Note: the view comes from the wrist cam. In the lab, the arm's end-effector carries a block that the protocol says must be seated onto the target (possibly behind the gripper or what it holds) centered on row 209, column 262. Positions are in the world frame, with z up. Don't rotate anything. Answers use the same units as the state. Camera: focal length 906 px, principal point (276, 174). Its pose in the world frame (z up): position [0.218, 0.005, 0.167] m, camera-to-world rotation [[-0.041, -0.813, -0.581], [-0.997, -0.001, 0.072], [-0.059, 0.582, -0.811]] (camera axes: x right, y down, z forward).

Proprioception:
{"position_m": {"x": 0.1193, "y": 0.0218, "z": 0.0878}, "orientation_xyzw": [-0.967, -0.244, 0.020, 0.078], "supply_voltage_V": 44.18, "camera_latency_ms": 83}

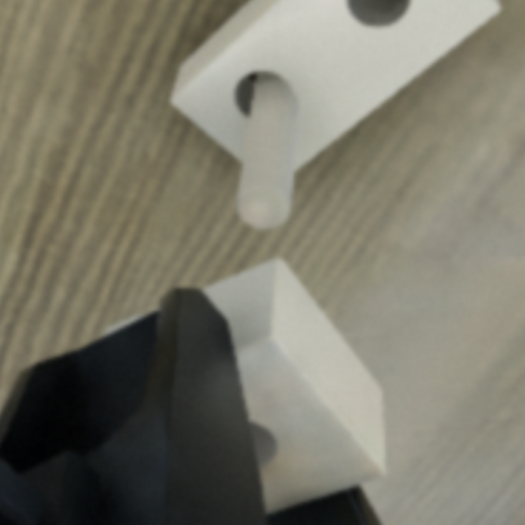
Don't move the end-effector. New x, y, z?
{"x": 0.1193, "y": 0.0218, "z": 0.0878}
